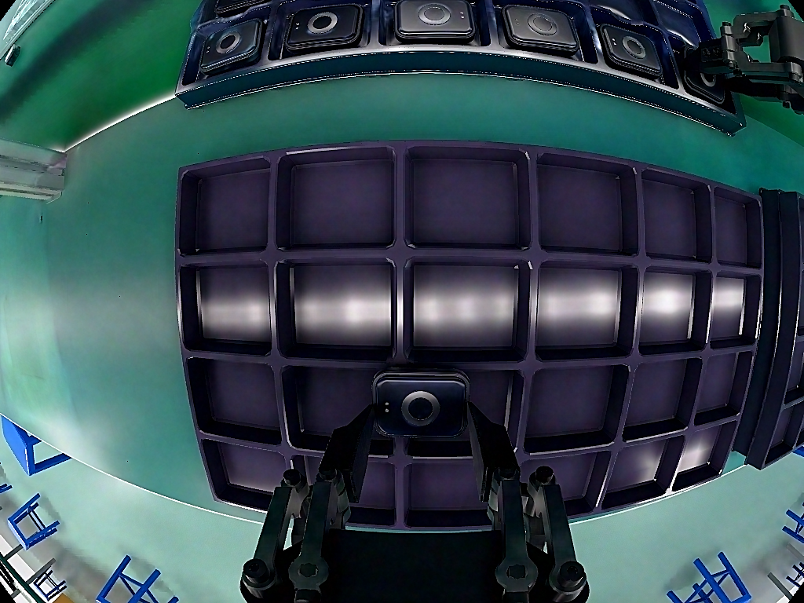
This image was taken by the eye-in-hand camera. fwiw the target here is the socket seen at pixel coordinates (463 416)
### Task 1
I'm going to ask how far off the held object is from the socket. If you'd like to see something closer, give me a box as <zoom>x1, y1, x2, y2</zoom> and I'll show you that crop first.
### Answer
<zoom>240, 200, 570, 530</zoom>
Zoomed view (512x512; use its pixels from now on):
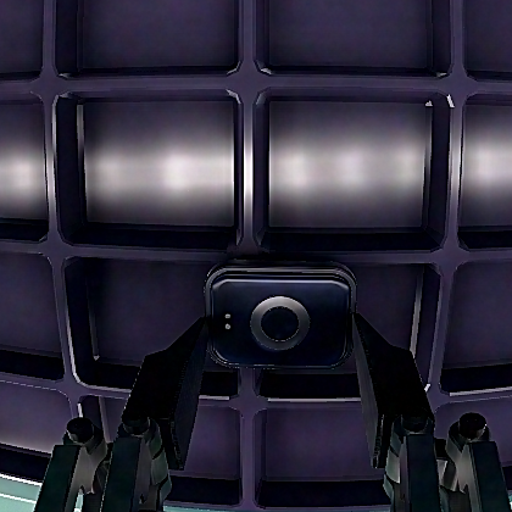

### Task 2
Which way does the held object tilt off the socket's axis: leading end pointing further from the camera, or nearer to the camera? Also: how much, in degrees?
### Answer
0 deg

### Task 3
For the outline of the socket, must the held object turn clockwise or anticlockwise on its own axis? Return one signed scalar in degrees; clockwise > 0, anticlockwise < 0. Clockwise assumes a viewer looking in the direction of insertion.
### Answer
0

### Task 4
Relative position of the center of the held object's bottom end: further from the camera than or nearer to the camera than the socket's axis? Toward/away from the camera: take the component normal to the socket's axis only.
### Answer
Nearer

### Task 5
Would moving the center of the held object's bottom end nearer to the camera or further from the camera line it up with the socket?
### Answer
Further
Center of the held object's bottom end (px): x=280, y=311
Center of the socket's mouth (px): x=347, y=336
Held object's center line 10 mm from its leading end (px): x=280, y=323
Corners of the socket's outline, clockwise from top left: x=253, y=262, x=444, y=261, x=427, y=396, x=253, y=399
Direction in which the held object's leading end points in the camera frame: [0.07, -0.11, 0.99]
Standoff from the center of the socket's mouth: 2.9 mm
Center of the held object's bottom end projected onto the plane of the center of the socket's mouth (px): x=280, y=308
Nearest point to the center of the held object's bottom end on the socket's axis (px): x=347, y=339
